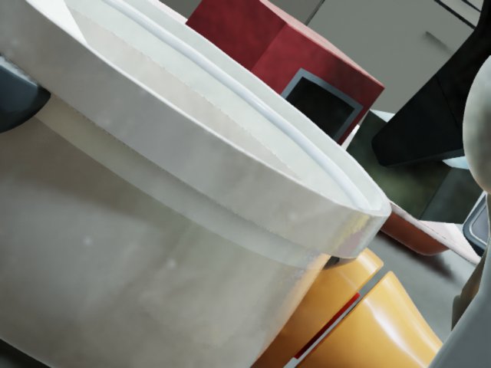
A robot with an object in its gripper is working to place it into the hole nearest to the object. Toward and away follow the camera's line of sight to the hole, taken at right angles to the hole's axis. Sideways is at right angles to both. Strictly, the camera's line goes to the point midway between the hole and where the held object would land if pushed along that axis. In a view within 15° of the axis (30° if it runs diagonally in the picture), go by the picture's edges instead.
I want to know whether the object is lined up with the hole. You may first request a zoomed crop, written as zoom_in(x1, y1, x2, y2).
zoom_in(180, 0, 480, 300)
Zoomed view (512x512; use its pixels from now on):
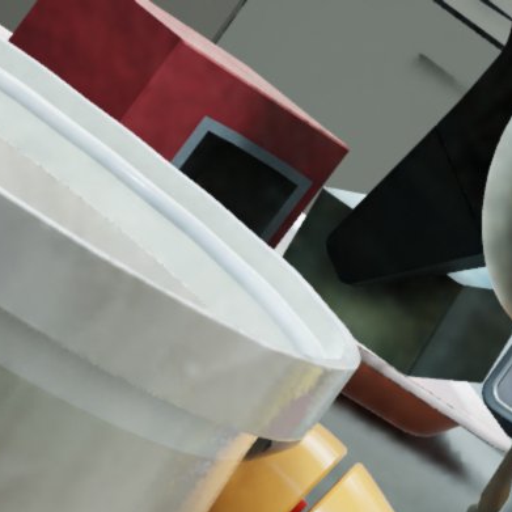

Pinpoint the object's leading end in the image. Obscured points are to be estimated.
(336, 238)

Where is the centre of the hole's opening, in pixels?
(221, 202)

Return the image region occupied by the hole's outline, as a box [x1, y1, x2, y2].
[140, 128, 299, 271]

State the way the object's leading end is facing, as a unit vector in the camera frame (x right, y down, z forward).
[-0.71, -0.54, 0.46]

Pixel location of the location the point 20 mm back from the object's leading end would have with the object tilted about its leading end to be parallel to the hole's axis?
(401, 292)

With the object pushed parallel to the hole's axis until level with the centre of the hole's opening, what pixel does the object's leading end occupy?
(238, 157)

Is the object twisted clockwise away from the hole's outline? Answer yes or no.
No

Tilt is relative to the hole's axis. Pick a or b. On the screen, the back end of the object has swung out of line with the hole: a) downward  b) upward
b

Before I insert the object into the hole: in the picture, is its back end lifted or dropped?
Lifted

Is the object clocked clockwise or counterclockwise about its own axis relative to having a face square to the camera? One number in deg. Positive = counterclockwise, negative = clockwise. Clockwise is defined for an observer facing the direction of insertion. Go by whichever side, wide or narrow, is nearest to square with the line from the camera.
11

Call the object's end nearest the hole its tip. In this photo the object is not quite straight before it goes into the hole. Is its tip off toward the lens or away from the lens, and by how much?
Toward the lens, 7°

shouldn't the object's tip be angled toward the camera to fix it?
no

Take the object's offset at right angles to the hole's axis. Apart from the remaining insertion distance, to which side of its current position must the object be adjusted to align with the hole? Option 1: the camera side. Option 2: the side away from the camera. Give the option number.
2

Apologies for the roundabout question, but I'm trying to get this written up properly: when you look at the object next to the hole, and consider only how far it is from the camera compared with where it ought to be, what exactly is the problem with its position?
It's too close to the camera

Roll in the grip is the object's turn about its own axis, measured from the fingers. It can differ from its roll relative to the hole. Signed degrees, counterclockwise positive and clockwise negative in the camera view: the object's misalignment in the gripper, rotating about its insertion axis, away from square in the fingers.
9°

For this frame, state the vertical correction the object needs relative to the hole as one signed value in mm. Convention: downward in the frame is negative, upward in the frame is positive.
-9.5 mm
